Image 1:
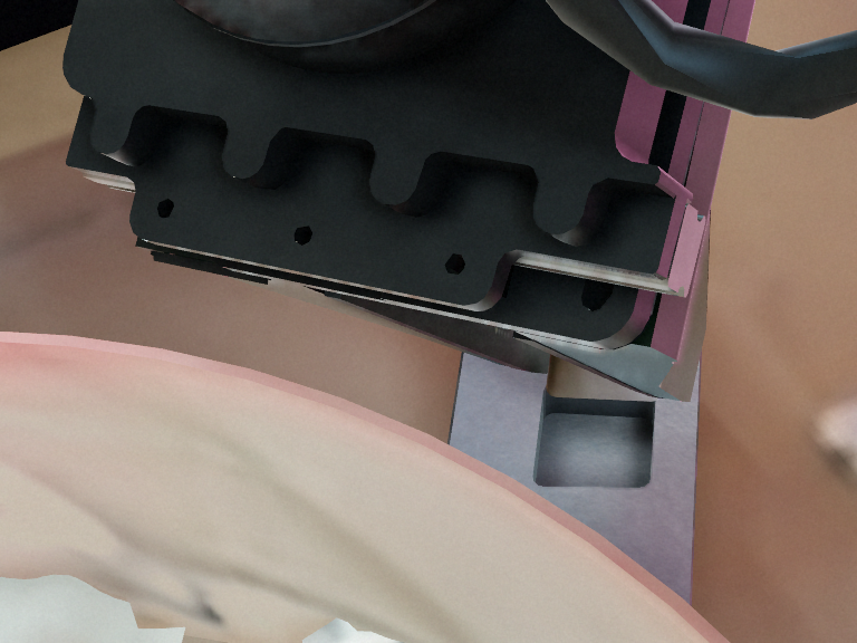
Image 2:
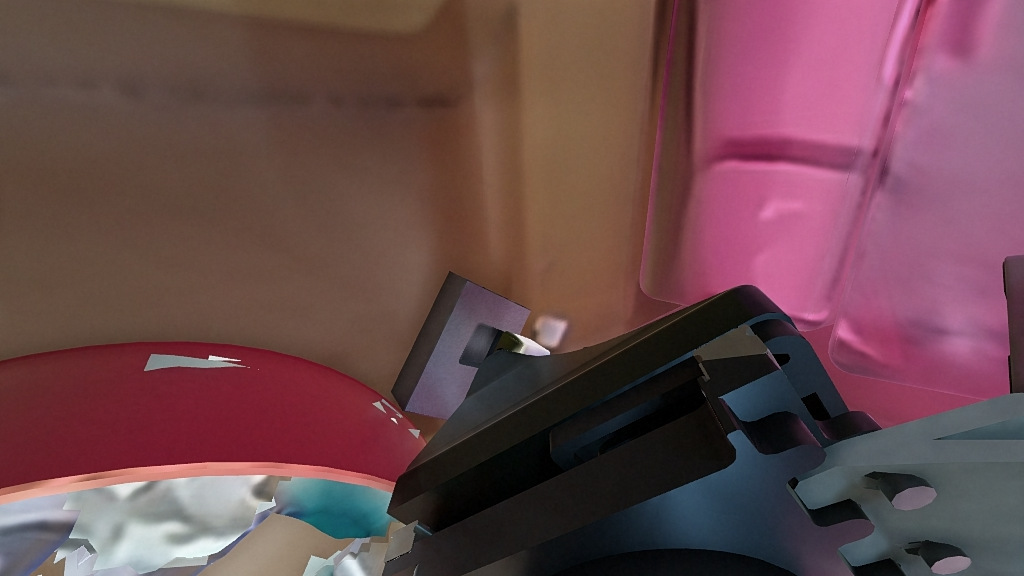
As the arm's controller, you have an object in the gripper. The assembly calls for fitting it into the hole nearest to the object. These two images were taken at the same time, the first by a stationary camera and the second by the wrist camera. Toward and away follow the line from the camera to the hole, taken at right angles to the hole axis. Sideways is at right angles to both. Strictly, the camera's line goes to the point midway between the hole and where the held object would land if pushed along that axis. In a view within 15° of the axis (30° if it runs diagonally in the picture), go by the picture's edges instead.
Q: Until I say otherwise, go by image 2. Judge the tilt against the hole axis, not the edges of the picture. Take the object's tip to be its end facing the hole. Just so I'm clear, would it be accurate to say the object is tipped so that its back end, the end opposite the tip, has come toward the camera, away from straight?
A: No
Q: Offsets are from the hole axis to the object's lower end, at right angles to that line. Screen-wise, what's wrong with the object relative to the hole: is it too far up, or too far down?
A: It's too far up on the screen.
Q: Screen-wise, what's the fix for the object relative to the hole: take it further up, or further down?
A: Take it further down on the screen.
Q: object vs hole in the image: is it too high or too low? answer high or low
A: high
